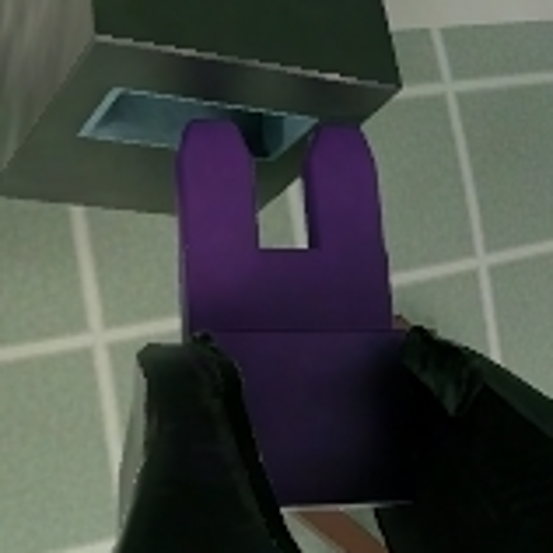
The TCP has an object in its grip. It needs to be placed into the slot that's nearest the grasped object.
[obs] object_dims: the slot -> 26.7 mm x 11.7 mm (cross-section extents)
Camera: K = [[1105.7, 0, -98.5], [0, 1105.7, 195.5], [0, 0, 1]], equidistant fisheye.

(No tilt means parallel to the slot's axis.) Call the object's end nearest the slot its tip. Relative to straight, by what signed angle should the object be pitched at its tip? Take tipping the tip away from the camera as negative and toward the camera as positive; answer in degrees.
-5°
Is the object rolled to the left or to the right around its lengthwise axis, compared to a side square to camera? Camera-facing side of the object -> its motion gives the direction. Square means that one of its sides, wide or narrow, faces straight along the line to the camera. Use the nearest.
Right
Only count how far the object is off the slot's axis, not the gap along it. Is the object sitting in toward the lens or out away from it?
in
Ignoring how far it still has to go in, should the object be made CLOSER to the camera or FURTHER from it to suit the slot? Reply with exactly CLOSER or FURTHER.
FURTHER
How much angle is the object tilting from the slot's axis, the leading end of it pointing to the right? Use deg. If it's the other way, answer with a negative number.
2
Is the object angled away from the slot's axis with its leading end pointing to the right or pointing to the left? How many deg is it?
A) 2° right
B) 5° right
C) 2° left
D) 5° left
A
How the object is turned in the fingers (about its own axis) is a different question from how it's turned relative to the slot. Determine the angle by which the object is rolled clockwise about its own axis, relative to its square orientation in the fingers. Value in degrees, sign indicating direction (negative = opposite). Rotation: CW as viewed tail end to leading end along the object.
-2
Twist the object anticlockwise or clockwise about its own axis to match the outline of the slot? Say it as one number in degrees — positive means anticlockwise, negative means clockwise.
-12
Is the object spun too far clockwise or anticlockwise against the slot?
anticlockwise
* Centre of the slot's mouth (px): (199, 127)
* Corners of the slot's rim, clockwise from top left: (120, 91), (309, 119), (267, 158), (87, 135)
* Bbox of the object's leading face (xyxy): [178, 116, 366, 135]
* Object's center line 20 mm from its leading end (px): (286, 281)
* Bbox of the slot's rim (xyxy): [87, 91, 309, 158]
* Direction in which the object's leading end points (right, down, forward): [0.03, -0.94, 0.33]
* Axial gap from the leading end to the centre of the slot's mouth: 2.2 mm
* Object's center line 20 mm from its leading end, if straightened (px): (293, 276)
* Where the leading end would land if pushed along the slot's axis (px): (271, 110)
